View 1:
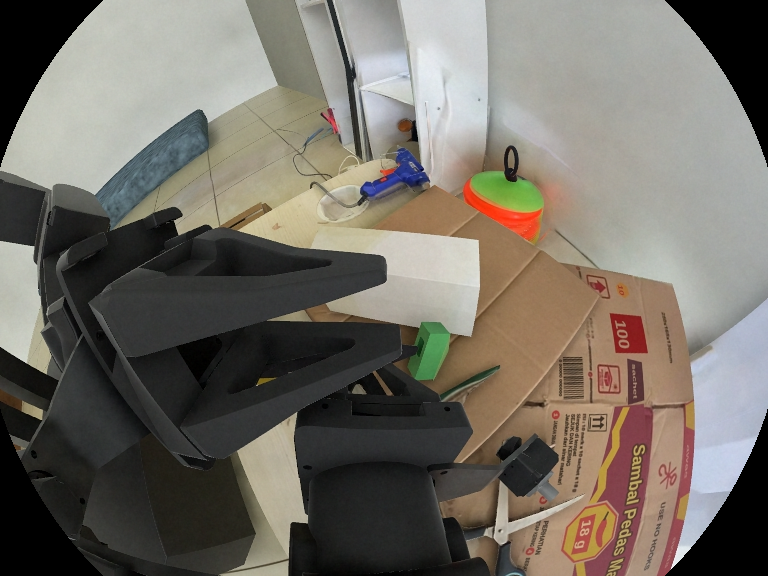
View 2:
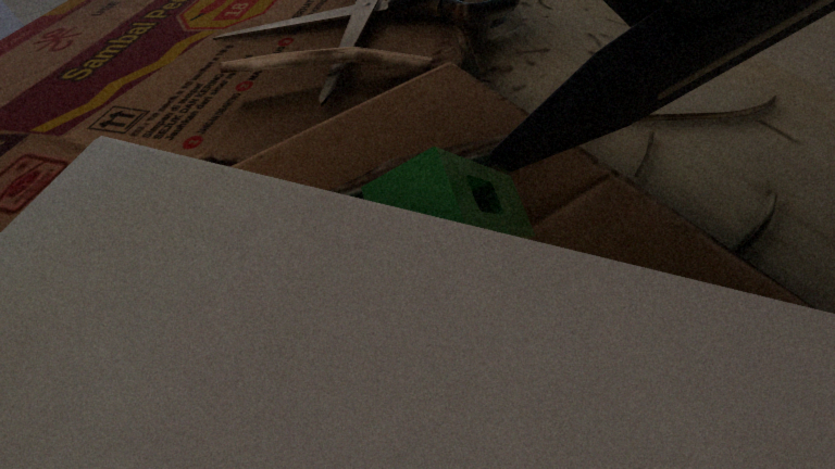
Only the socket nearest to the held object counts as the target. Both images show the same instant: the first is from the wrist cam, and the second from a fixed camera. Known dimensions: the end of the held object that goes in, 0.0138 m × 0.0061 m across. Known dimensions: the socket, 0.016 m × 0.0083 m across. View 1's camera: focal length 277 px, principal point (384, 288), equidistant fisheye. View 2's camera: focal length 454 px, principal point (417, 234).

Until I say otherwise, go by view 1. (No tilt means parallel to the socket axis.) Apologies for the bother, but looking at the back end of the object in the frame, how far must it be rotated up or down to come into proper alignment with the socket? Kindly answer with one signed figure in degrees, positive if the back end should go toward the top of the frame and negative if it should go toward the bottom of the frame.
+7°
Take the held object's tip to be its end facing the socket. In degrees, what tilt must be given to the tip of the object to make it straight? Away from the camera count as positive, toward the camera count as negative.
-3°
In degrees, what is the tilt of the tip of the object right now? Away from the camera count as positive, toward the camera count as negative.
+3°
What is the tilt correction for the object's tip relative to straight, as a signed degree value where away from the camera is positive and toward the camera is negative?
-3°
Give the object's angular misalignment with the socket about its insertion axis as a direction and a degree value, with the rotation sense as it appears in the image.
clockwise 11 deg
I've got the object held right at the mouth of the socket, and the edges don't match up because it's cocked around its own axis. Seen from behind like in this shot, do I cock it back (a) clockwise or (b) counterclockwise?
b
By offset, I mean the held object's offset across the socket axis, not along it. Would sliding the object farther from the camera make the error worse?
No
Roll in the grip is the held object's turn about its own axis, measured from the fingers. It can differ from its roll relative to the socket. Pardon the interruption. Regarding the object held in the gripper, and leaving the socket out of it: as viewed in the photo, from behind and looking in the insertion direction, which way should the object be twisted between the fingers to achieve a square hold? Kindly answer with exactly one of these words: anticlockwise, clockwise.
anticlockwise
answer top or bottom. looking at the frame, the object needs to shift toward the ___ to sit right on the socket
top
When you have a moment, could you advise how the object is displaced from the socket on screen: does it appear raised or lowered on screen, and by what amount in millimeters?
Lowered, 3 mm
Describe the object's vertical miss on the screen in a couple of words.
Too far down
